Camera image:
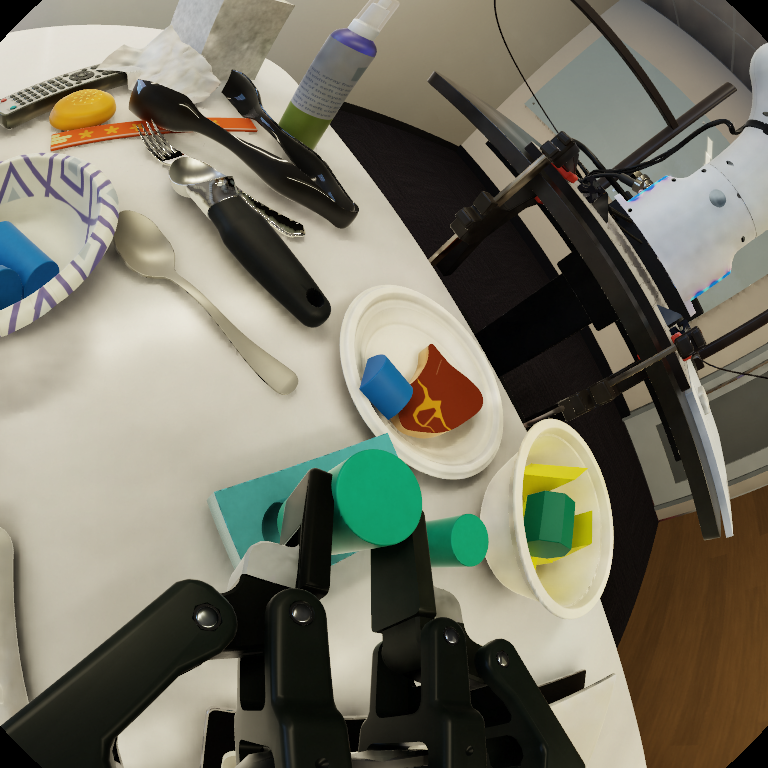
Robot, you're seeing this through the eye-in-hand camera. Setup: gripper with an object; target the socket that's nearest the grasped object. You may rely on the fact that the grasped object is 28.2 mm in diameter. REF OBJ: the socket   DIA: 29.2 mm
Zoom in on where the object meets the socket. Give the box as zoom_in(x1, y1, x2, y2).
zoom_in(170, 400, 410, 640)
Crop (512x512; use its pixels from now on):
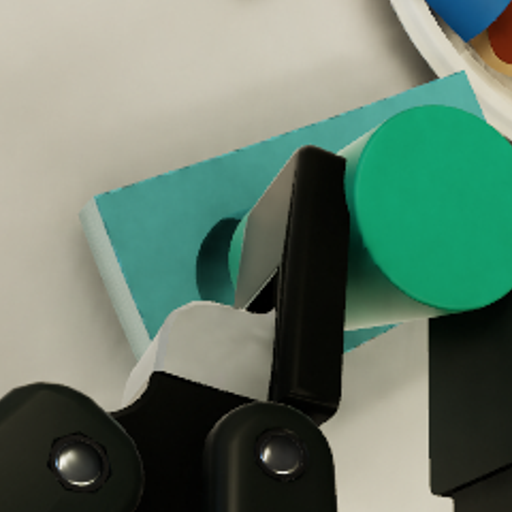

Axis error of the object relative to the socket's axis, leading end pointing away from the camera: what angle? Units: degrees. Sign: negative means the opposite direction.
0

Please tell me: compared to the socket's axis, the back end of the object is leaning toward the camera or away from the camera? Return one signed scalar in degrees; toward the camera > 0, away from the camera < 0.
0

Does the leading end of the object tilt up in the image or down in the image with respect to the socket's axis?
down

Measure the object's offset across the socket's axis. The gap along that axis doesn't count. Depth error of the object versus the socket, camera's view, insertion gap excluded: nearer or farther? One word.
farther

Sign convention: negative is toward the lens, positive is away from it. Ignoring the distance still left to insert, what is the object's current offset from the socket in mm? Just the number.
3.0

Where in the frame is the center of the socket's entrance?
(263, 275)

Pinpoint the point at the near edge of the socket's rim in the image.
(196, 283)

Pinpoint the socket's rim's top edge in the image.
(251, 207)

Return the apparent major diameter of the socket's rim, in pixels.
138 px

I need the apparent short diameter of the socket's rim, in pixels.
129 px

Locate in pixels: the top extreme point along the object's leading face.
(283, 196)

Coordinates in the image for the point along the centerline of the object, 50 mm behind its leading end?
(422, 217)

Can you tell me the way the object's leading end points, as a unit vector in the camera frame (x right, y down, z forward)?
[-0.52, 0.46, 0.71]

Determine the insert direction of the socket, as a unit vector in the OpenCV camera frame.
[-0.54, 0.40, 0.74]

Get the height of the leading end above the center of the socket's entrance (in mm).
12.9 mm

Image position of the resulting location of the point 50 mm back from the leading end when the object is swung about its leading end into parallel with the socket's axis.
(429, 241)

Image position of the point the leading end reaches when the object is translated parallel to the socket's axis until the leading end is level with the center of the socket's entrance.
(275, 268)
